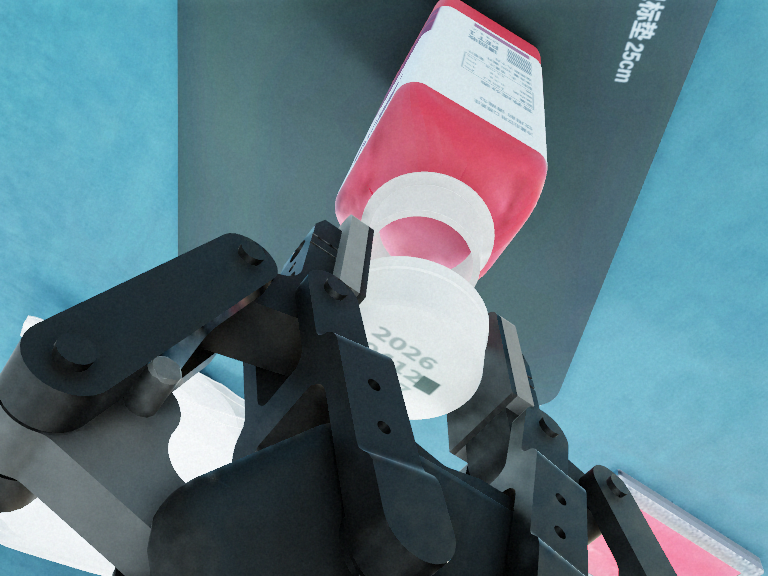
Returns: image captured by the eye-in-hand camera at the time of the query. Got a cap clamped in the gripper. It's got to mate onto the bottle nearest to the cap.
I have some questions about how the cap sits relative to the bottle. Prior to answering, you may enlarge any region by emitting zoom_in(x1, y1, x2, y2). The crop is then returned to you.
zoom_in(260, 200, 550, 490)
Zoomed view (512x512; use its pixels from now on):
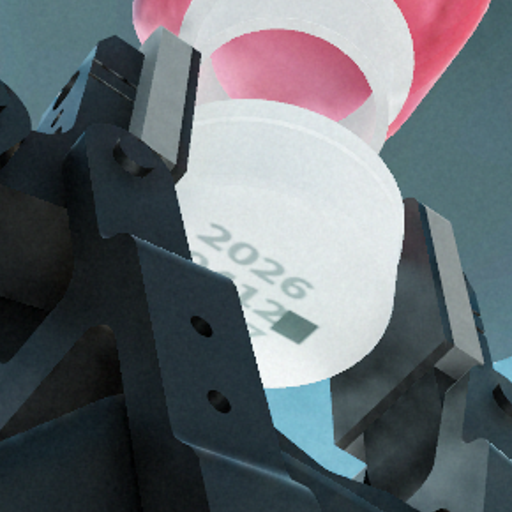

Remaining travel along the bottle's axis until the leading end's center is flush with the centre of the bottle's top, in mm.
26.1 mm

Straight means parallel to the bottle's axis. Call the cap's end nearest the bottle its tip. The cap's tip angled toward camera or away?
toward

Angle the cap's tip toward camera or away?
away

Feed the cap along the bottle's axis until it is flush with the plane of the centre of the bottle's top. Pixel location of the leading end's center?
[283, 114]

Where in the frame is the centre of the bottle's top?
[281, 113]

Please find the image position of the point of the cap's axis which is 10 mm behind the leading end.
[251, 258]

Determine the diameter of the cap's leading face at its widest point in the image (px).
282

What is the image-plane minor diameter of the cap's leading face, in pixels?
205

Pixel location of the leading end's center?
[262, 209]

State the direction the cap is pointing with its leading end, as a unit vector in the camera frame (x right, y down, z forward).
[0.18, -0.64, 0.75]
